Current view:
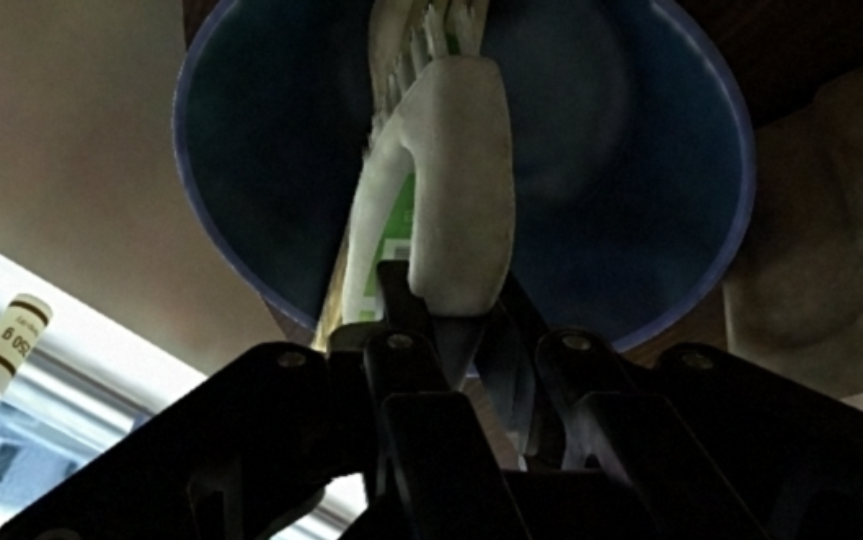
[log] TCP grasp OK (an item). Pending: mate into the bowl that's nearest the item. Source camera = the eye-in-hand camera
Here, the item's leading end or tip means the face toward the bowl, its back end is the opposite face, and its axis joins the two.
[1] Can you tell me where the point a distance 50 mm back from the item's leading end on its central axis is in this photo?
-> [435, 311]
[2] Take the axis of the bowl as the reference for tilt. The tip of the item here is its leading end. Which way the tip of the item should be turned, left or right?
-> It should be turned to the right.
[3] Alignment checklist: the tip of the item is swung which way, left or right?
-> left
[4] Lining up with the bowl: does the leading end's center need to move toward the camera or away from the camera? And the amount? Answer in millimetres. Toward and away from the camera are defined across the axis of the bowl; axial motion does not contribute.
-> Away, 33.4 mm
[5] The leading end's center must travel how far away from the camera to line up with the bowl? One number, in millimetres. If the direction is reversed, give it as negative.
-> +33.4
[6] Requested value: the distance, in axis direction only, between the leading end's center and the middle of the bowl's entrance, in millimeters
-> 14.2 mm
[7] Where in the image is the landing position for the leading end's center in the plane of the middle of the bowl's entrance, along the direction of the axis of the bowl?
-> [433, 118]
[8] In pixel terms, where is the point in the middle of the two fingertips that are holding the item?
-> [437, 304]
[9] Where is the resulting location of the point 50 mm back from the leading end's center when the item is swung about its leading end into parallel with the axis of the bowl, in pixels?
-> [383, 289]
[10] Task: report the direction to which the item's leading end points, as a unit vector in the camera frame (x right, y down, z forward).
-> [0.00, -0.87, 0.50]
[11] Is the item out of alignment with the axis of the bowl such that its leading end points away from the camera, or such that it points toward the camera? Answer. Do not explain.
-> Toward
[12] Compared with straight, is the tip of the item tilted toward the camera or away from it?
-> The tip is tilted 6° toward the camera.
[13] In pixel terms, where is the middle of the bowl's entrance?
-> [437, 211]
